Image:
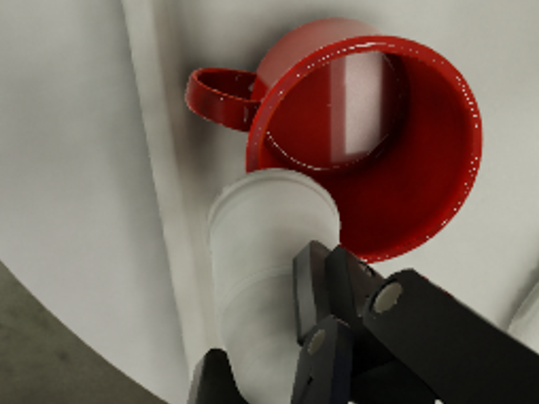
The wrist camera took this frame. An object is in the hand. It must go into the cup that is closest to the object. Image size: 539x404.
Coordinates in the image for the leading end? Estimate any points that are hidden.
(272, 228)

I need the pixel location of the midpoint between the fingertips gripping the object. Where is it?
(279, 317)

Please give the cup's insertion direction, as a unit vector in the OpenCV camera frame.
[-0.12, -0.46, 0.88]

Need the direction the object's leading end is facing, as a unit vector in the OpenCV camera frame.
[-0.12, -0.52, 0.84]

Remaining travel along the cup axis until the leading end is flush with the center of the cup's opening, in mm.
26 mm

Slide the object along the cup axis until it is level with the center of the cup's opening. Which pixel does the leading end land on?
(267, 195)

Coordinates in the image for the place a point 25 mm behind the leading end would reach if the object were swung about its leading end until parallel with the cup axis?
(278, 267)

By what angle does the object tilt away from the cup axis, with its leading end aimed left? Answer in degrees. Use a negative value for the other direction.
-1

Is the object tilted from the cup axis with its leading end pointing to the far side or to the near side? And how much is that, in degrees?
near side, 4°

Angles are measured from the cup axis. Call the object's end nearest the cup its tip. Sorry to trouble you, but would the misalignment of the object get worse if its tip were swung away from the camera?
No
